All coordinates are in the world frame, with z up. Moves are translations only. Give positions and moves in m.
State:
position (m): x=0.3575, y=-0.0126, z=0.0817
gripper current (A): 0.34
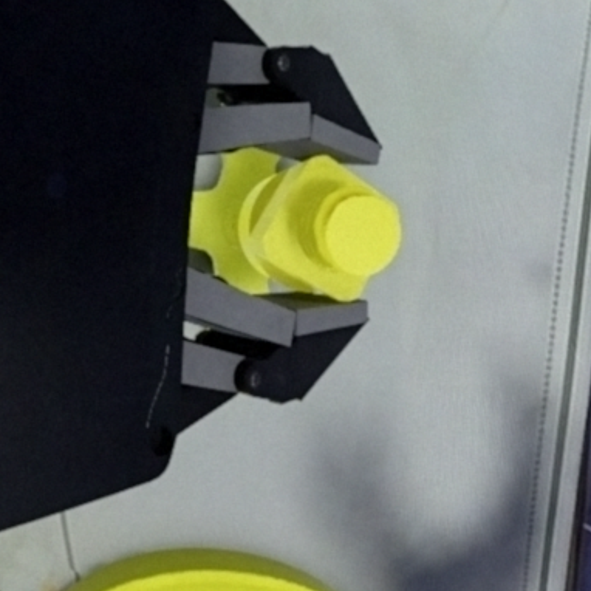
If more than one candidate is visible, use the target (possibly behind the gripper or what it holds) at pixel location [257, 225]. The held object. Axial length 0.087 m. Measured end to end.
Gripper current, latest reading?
0.34 A
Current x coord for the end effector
0.3575
